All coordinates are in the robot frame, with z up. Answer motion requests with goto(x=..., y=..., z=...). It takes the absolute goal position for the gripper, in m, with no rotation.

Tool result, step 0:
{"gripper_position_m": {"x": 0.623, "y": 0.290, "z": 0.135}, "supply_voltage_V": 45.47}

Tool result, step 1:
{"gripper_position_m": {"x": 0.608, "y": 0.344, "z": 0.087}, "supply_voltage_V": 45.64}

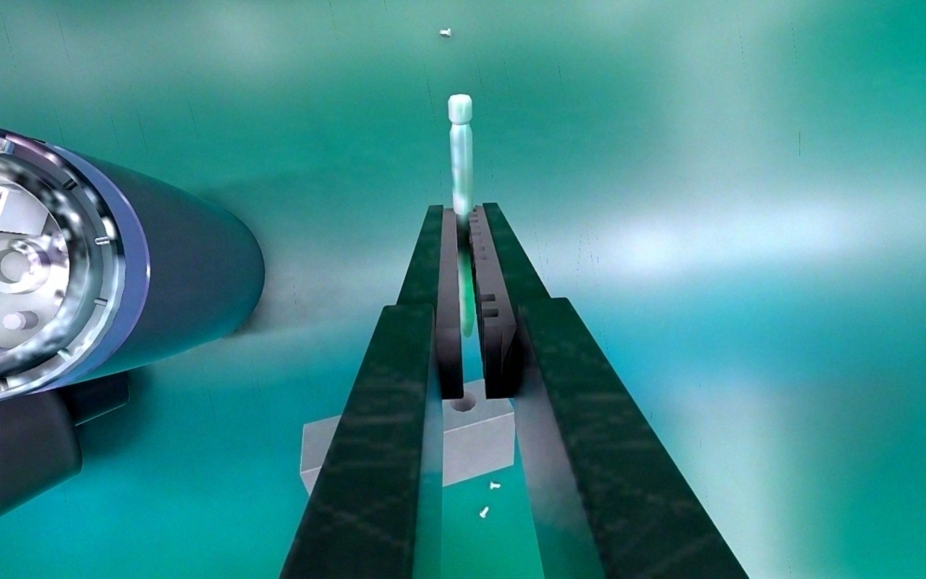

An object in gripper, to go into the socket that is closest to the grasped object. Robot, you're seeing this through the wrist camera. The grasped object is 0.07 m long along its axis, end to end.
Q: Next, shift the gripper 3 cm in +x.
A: goto(x=0.638, y=0.344, z=0.087)
